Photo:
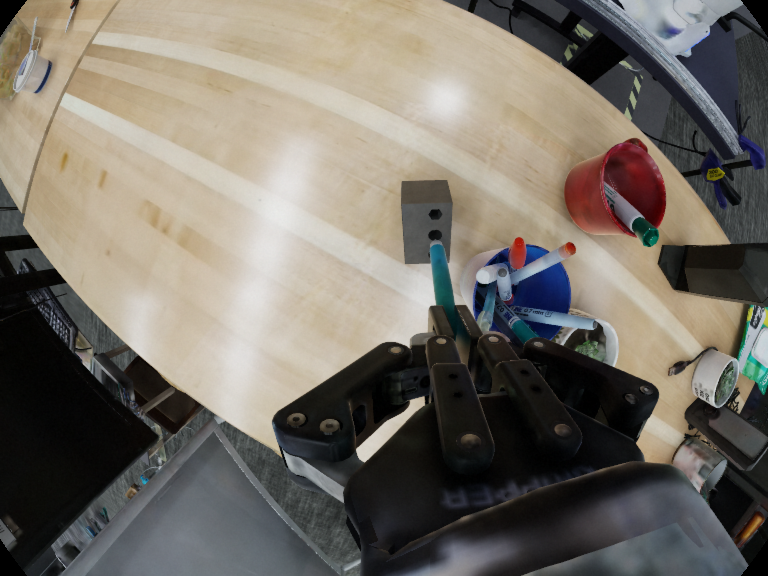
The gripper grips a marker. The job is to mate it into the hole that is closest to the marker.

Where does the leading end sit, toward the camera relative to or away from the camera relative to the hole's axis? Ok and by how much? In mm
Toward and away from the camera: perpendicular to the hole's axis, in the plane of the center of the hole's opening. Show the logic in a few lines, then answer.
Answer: Leading end at [435, 239], hole at [435, 235]
Gap along the axis ≈ 9.7 mm
Pushed straight in, it lands at [434, 232]
Its miss has a component of 3.4 px toward the camera
Scale that way ≈ 1.07 px/mm
Offset = 3.4 / 1.07 = 3.2 mm
Final answer: 3.2 mm toward
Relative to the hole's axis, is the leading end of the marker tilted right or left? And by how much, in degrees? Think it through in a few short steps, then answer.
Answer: Leading end at [435, 239]
50 mm back along its center line: [442, 281]
If it were straight, that would be at [440, 289]
The difference has a component of 2.4 px right
At about 1.64 px/mm, that's 2.4 / 1.64 = 1.5 mm
Its tail end leans asin(1.5 / 50) = 2° that way, so its leading end points left
Final answer: 2 deg left
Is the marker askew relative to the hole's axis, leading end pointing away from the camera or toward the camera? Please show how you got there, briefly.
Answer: If it were straight, the marker would be seen about 37° from end-on
It's seen about 31° from end-on
Its tail end leans 37 - 31 = 6° toward the camera, so its leading end points away from the camera
Final answer: Away
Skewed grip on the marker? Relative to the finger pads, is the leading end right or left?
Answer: Right
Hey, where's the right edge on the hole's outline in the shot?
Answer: [442, 234]
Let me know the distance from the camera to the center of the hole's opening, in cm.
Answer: 24.1 cm
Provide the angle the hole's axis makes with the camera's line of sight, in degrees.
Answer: 37
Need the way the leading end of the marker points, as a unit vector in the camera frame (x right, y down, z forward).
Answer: [0.05, -0.63, 0.78]
